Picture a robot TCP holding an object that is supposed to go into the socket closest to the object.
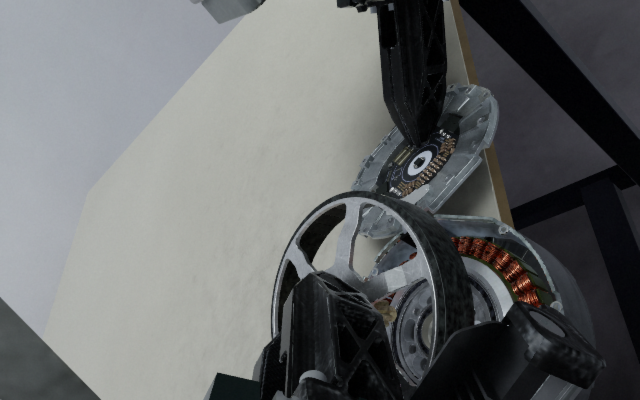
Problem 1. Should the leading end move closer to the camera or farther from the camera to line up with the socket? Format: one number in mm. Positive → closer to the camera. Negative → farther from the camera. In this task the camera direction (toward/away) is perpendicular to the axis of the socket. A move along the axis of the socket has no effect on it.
10.8
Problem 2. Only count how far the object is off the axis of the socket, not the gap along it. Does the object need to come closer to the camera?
Yes.
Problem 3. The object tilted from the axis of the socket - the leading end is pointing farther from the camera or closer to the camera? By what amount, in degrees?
3° farther
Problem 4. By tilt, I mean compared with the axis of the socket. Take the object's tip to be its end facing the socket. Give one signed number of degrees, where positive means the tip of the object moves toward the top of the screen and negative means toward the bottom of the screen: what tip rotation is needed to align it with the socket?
-11
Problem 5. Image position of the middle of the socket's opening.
(437, 330)
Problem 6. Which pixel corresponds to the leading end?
(390, 314)
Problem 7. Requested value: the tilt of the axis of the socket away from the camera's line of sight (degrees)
38
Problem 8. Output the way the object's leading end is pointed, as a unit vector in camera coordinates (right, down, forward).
[0.76, 0.18, 0.63]
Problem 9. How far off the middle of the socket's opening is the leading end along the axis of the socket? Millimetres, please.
15.6 mm
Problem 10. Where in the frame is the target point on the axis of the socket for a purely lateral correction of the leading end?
(411, 321)
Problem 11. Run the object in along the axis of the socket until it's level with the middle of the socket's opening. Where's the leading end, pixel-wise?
(416, 322)
